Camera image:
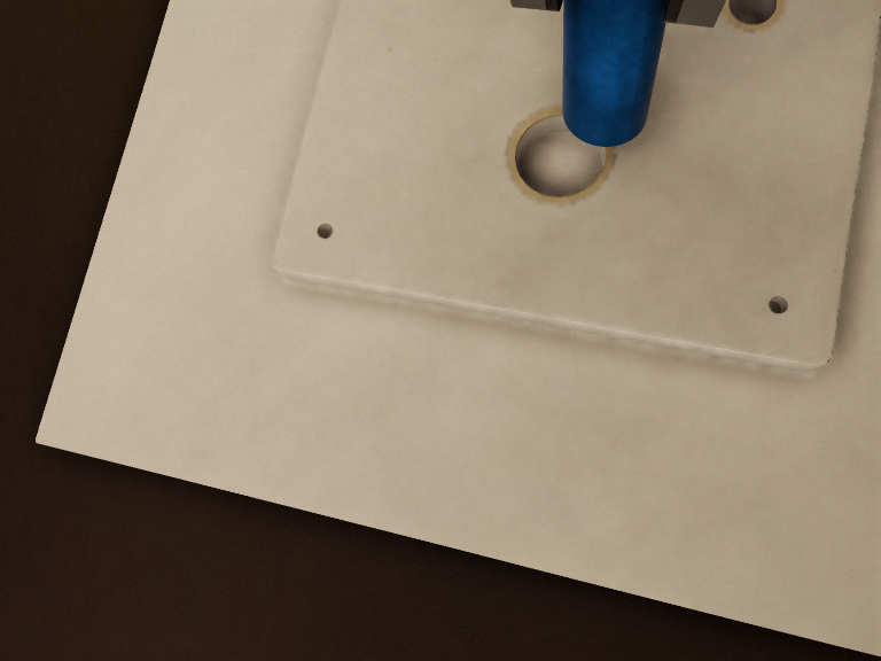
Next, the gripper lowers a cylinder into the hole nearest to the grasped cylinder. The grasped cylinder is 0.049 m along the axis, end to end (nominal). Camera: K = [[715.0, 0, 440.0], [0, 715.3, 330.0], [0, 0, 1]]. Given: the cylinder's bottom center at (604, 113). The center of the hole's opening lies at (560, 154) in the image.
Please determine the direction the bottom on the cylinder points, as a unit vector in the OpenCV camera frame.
[0.15, 0.31, 0.94]
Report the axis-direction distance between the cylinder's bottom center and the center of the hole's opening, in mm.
8.8 mm
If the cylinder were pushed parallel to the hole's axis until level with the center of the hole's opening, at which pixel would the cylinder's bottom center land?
(601, 134)
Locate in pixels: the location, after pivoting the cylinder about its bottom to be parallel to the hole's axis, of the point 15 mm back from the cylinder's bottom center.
(609, 70)
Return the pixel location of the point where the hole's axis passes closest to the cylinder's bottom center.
(560, 134)
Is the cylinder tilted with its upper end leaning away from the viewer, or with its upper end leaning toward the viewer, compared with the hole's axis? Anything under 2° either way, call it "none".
away
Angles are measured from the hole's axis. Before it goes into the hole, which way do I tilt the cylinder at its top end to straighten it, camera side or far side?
Camera side
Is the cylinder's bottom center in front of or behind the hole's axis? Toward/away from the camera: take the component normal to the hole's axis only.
behind
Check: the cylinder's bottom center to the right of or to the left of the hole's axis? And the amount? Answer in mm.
right, 8.0 mm
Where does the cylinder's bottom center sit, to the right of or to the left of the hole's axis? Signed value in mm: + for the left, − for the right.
-8.0
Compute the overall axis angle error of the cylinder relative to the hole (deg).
7°
